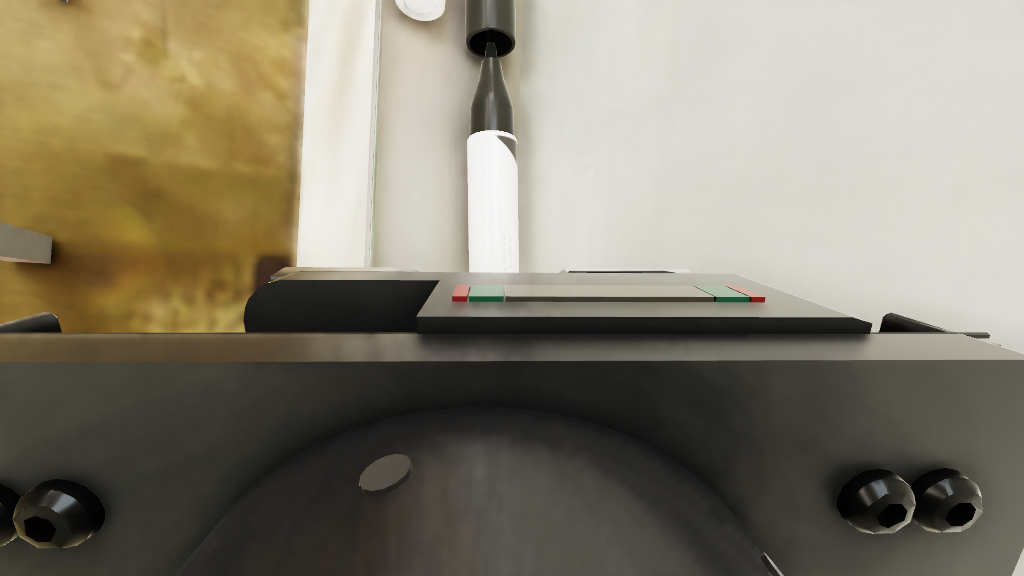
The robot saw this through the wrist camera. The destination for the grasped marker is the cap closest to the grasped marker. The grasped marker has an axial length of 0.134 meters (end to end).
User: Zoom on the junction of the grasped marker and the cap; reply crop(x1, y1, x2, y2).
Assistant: crop(420, 0, 550, 130)
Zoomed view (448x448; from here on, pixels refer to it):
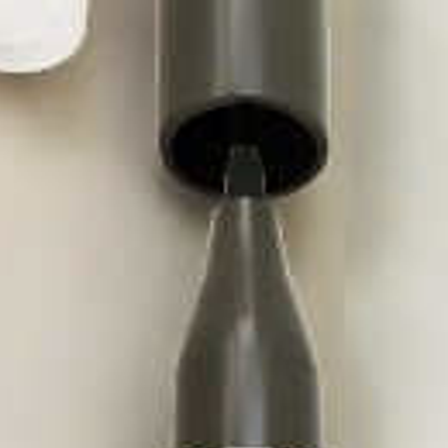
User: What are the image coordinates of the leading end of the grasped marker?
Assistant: (244, 143)
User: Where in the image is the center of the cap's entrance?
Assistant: (244, 152)
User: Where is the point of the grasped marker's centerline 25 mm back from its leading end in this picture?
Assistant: (247, 389)
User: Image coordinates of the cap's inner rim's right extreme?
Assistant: (318, 153)
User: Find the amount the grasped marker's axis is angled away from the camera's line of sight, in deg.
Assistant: 57 degrees
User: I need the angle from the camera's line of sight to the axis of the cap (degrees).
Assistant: 59 degrees
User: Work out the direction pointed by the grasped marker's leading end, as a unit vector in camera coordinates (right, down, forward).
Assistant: [-0.01, -1.00, 0.01]
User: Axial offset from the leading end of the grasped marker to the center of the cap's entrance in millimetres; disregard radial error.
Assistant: 0.8 mm
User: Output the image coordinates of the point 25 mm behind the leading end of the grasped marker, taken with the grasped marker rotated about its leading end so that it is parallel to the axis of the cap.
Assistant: (247, 391)
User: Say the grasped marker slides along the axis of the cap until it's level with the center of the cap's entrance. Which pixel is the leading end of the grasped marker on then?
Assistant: (244, 135)
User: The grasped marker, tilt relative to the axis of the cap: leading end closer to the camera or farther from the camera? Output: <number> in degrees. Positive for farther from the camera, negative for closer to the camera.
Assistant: 1
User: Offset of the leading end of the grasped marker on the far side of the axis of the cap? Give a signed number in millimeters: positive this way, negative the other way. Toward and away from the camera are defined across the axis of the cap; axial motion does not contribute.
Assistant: -2.8
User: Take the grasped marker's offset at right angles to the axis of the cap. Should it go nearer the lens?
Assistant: No
